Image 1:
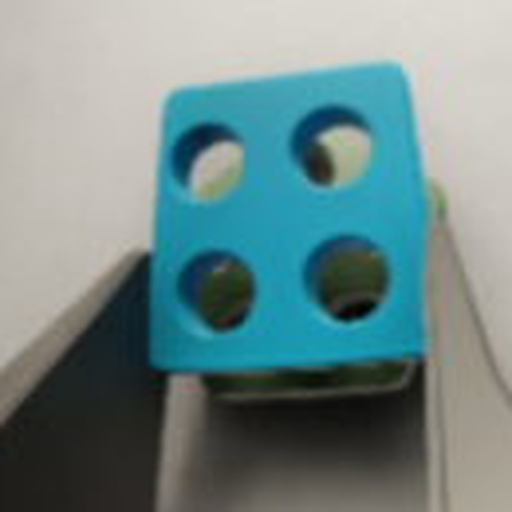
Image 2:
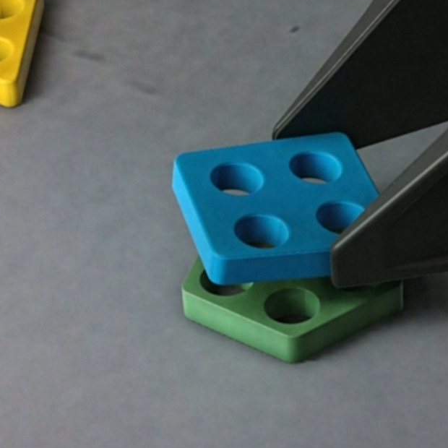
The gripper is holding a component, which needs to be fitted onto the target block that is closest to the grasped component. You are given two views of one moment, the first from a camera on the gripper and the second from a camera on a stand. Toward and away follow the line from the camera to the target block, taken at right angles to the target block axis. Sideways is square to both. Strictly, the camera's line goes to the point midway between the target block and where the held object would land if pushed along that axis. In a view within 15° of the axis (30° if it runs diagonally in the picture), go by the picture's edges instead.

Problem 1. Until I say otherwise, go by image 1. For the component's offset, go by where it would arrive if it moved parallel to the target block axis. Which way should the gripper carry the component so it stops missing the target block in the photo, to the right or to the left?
It should carry it to the left.
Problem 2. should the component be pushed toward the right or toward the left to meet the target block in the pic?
toward the left
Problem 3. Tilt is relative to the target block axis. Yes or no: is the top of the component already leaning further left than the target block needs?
yes
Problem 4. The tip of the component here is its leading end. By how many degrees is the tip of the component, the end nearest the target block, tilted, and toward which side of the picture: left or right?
7° to the right
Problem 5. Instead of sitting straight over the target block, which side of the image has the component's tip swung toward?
Right
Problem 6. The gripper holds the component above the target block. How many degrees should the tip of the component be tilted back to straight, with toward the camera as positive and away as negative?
+5°
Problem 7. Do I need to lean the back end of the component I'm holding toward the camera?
No.
